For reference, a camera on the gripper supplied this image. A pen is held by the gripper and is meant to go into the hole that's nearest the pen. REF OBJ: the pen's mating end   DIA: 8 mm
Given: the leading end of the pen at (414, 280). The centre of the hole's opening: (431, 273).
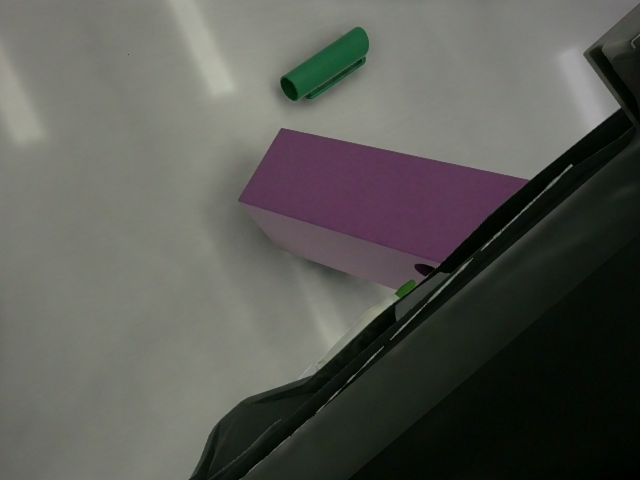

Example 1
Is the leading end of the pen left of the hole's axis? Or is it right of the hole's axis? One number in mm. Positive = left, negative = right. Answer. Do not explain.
3.3
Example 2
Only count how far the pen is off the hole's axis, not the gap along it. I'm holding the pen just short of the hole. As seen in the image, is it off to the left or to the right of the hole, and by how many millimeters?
To the left, 3.3 mm
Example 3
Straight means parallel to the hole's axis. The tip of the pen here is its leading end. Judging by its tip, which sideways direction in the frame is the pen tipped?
Right
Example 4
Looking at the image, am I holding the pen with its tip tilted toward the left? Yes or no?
No
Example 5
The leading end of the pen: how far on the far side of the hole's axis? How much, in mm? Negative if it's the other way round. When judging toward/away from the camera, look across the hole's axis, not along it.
-5.1
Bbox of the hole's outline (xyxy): [414, 263, 448, 282]
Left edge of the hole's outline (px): (414, 265)
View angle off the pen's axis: 72 deg
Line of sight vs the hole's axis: 71 deg
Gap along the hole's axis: 5.8 mm
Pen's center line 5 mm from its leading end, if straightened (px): (407, 296)
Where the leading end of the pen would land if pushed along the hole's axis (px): (422, 262)
